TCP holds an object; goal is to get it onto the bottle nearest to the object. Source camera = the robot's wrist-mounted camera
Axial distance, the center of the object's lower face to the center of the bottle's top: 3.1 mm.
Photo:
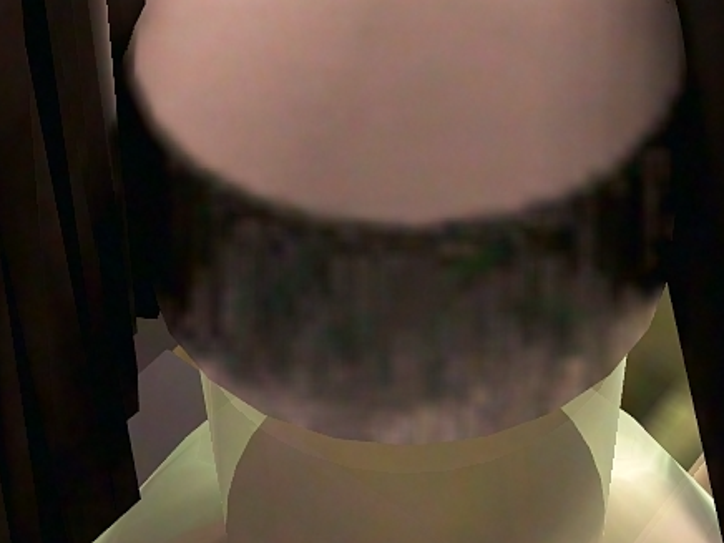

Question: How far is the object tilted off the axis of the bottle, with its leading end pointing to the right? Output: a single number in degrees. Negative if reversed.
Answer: 0
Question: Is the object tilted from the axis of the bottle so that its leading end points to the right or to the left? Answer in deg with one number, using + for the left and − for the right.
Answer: 0
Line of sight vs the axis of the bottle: 39°
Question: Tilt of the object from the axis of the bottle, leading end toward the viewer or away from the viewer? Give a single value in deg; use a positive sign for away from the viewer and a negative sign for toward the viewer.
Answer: -2
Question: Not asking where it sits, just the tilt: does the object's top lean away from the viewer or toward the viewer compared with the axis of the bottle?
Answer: Away
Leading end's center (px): [410, 243]
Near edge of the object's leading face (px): [414, 459]
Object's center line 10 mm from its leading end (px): [409, 90]
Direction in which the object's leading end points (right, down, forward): [-0.02, 0.76, 0.65]
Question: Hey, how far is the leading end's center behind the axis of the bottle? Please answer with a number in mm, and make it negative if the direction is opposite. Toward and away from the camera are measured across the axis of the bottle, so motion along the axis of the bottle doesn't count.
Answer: -0.2
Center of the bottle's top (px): [412, 281]
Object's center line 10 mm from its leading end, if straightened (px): [407, 96]
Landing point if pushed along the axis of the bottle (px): [411, 284]
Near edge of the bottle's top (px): [415, 475]
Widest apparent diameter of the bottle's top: 444 px
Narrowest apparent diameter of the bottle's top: 347 px
